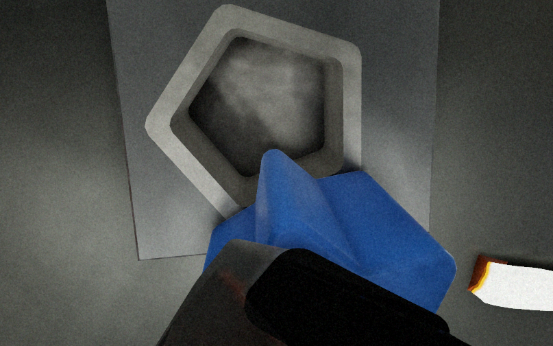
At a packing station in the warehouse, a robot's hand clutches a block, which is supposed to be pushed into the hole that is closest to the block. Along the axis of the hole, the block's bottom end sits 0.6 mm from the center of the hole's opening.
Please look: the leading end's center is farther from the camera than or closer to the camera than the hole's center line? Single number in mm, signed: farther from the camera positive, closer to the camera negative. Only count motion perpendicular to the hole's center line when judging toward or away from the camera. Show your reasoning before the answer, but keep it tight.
Leading end at (299, 227), hole at (266, 120)
Gap along the axis ≈ 0.6 mm
Pushed straight in, it lands at (299, 226)
Its miss has a component of 110.3 px farther from the camera
Scale that way ≈ 3.8 px/mm
Offset = 110.3 / 3.8 = 29.0 mm
Final answer: 29.0
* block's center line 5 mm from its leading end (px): (302, 236)
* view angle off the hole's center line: 9 degrees
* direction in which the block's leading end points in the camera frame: [-0.13, -0.19, 0.97]
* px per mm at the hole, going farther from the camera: 4.1
